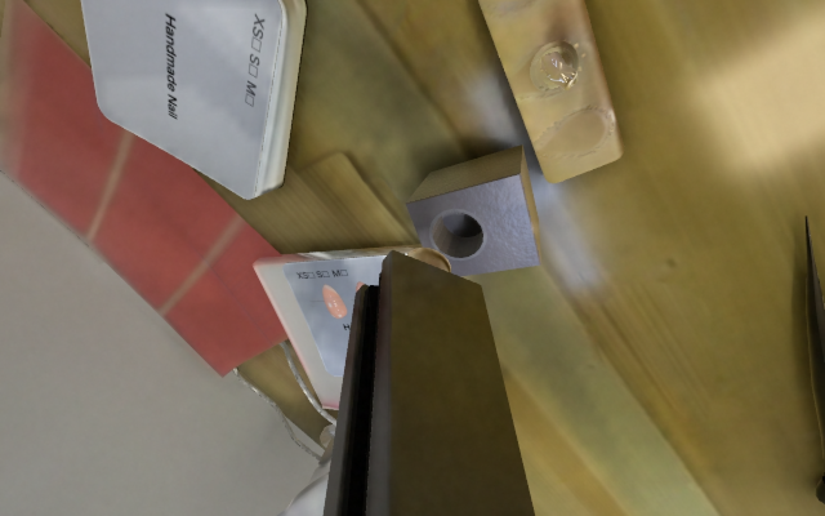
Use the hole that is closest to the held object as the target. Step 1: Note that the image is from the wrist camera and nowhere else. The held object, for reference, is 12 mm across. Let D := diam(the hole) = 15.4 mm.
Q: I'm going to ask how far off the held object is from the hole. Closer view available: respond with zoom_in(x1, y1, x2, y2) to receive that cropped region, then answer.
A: zoom_in(400, 140, 570, 310)
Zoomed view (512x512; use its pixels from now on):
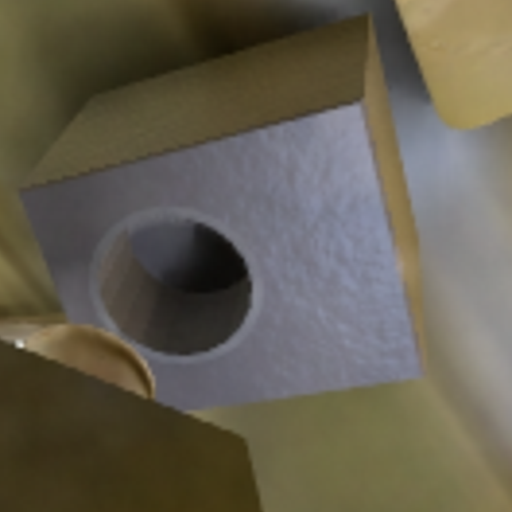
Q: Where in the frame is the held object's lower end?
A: (83, 383)
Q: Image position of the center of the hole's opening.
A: (173, 288)
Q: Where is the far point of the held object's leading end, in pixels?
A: (63, 433)
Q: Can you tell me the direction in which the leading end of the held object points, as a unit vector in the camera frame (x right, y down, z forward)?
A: [0.28, -0.59, 0.76]
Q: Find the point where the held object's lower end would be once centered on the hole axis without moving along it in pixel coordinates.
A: (126, 412)
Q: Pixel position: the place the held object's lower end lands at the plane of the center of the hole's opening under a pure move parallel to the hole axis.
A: (138, 265)
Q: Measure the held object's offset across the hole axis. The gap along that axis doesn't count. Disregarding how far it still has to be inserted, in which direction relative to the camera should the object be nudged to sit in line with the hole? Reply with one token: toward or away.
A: away
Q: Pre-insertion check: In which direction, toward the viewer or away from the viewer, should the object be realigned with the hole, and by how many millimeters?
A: Away from the viewer, 0.9 mm
